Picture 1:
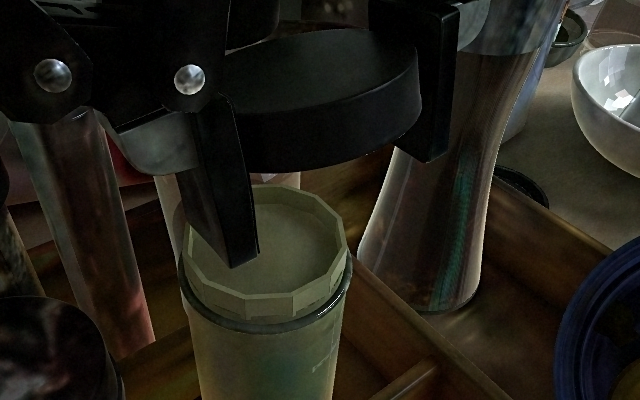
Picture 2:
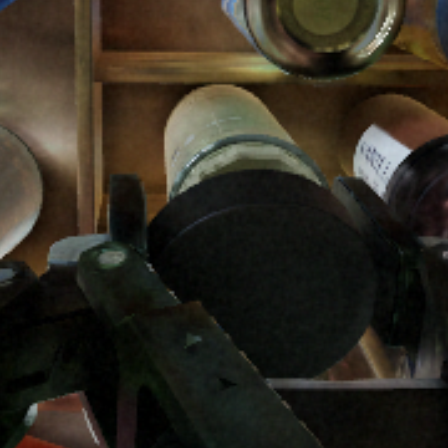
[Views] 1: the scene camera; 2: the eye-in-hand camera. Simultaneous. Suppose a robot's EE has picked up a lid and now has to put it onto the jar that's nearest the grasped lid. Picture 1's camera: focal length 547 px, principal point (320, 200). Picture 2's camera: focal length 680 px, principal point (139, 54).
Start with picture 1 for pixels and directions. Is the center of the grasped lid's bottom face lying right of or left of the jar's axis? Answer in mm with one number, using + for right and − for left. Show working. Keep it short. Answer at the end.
Leading end at (308, 116), jar at (265, 235)
Gap along the axis ≈ 37.9 mm
Pushed straight on, it lands at (302, 237)
Its miss has a component of 36.9 px right
Scale that way ≈ 3.74 px/mm
Offset = 36.9 / 3.74 = 9.9 mm
=> 9.9

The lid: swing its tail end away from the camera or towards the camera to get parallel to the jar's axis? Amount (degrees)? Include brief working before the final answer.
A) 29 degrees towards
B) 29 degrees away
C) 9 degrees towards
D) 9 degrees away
Leading end at (308, 116)
10 mm back along its center line: (300, 73)
If it were straight, that would be at (310, 76)
The difference has a component of 3.6 px away from the camera
At about 2.29 px/mm, that's 3.6 / 2.29 = 1.6 mm
Its tail end leans asin(1.6 / 10) = 9° that way, so its leading end points towards the camera
=> C

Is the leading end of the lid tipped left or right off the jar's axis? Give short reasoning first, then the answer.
Leading end at (308, 116)
10 mm back along its center line: (300, 73)
If it were straight, that would be at (310, 76)
The difference has a component of 9.9 px left
At about 4.72 px/mm, that's 9.9 / 4.72 = 2.1 mm
Its tail end leans asin(2.1 / 10) = 12° that way, so its leading end points right
=> right

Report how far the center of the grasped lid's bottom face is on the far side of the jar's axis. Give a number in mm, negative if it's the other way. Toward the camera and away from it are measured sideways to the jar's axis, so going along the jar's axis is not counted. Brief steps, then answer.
Picture 1: leading end at (308, 116), jar at (265, 235)
Picture 2: leading end at (247, 266), jar at (255, 228)
Let g be the gap along the axis, d the offset away from picture 1's camera, and s the offset to the right in picture 1
s ≈ 9.9 mm
In picture 1 it looks 26.1 mm out along the axis: 0.71 g + 0.7 d - 0.03 s = 26.1
In picture 2 it looks -4.7 mm across the axis (right is positive): -0.84 d - 0.54 s = -4.7
Solving: g = 37.9 mm, d = -0.8 mm
=> -0.8
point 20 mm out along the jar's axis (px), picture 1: (264, 176)
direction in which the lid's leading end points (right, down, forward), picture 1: [0.16, 0.84, 0.52]
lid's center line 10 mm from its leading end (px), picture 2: (257, 299)
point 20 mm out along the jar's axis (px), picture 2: (267, 260)
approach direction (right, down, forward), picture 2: [0.02, -0.13, 0.99]
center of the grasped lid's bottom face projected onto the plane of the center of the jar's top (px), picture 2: (228, 206)

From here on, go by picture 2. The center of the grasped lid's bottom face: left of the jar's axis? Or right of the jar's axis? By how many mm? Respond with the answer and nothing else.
left, 4.9 mm

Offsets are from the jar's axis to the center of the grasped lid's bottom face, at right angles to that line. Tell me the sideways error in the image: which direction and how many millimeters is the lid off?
Left, 4.9 mm
